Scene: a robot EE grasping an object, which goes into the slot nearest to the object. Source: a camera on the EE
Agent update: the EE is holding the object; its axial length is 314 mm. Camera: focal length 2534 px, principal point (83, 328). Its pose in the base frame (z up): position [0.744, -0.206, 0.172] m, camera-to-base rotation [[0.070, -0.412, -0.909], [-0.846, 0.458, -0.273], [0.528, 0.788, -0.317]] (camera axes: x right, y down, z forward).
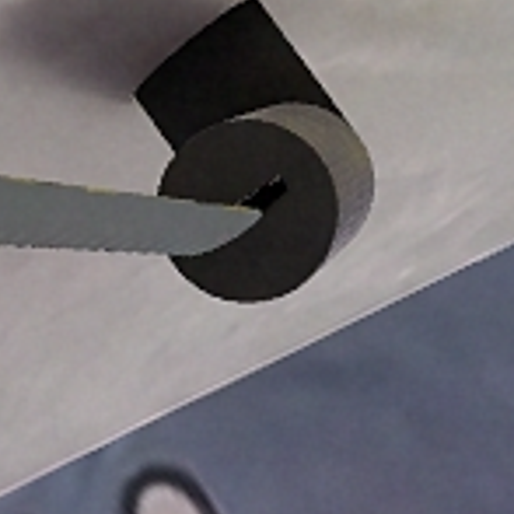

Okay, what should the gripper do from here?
Tilt the object's tail end 8 degrees right and 7 degrees toward the bottom of the picture, pivoting on its leading end. Shift the object 3 mm left. Then slide it straight in.
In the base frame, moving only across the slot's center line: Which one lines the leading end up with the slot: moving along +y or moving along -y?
+y
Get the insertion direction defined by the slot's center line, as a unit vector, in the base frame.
[-0.81, -0.50, -0.30]
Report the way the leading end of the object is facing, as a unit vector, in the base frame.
[-0.82, -0.55, -0.12]
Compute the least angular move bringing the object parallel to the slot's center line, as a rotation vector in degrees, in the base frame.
[6, -9, -2]
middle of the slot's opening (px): (246, 212)
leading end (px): (236, 234)
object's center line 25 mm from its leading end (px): (180, 229)
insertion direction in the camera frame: [0.21, -0.13, 0.97]
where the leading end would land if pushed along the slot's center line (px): (264, 216)
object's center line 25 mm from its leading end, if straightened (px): (207, 252)
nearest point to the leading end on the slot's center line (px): (216, 229)
